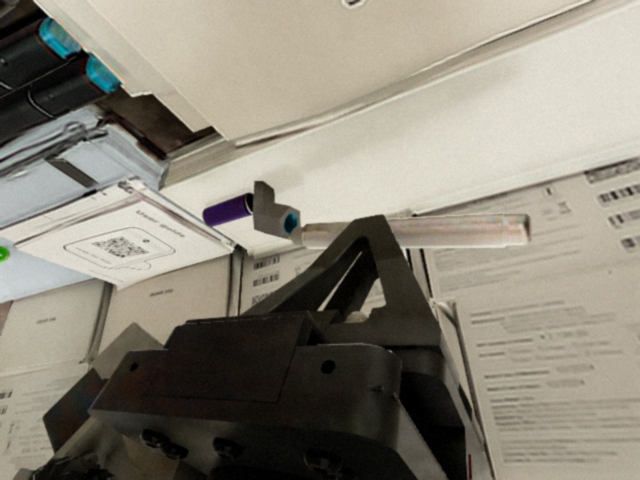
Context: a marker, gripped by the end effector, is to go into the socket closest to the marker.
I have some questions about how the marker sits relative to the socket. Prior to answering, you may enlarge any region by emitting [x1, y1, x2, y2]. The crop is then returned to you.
[240, 180, 340, 280]
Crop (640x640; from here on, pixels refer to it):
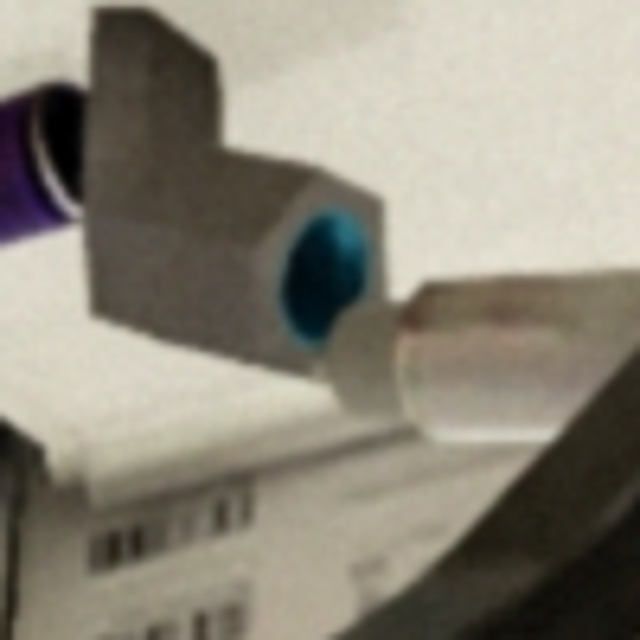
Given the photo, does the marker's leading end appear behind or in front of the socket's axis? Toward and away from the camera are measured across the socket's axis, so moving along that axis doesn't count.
in front
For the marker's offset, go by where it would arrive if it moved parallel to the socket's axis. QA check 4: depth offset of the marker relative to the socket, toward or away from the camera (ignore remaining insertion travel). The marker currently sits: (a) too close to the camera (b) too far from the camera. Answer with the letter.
a
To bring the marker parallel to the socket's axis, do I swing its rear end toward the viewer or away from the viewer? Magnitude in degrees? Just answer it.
3° away
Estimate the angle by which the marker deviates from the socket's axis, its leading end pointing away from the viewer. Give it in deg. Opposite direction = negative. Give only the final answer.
3
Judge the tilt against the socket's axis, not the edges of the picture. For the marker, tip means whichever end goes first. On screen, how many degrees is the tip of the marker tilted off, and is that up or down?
12°, down
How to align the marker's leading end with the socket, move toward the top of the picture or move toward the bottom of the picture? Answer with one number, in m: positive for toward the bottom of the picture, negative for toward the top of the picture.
-0.0069
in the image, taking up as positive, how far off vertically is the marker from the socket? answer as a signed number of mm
-6.9 mm
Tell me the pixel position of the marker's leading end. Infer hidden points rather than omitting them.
(311, 362)
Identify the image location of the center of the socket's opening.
(325, 278)
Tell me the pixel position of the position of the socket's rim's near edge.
(285, 267)
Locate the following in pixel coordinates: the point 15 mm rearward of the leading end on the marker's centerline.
(464, 358)
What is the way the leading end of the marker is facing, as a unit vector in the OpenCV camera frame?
[-0.82, 0.02, 0.57]
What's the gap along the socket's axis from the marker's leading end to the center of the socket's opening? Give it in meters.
0.0025 m
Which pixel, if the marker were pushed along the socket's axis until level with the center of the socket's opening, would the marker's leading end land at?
(288, 356)
